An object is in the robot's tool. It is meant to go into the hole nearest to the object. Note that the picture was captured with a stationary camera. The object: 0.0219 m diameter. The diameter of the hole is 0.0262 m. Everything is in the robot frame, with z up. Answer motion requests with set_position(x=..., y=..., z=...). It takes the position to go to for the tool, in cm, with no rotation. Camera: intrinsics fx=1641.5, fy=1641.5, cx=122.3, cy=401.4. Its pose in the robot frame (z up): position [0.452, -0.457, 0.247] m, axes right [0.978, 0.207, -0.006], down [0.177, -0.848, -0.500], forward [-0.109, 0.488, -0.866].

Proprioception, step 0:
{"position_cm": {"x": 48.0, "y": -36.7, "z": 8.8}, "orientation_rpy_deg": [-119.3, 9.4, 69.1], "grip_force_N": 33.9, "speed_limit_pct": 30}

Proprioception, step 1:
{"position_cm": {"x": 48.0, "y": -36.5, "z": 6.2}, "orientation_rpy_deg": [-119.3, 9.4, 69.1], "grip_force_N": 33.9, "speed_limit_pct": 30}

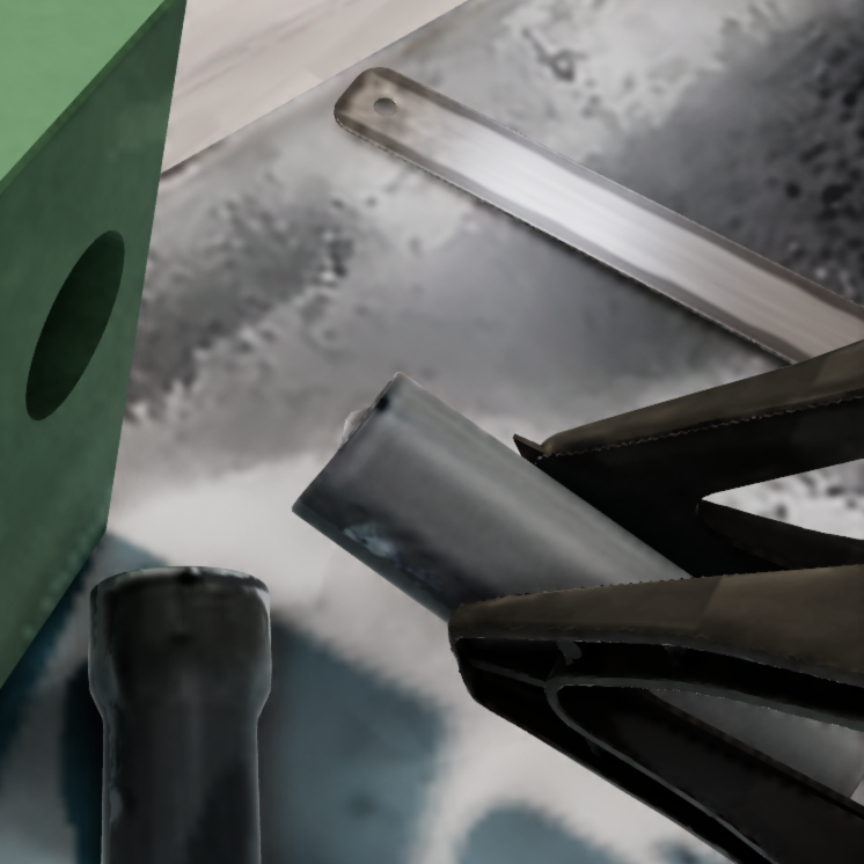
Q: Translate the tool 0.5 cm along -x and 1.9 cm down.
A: set_position(x=47.5, y=-36.5, z=4.3)

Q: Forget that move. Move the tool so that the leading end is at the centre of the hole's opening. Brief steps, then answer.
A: Now at {"x": 48.0, "y": -36.5, "z": 6.2}
Move by {"x": -3.5, "y": 0.8, "z": 0.2}
x: 48.0 - 3.5 = 44.5
y: -36.5 + 0.8 = -35.7
z: 6.2 + 0.2 = 6.4
=> set_position(x=44.5, y=-35.7, z=6.4)

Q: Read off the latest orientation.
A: [-119.3, 9.4, 69.1]
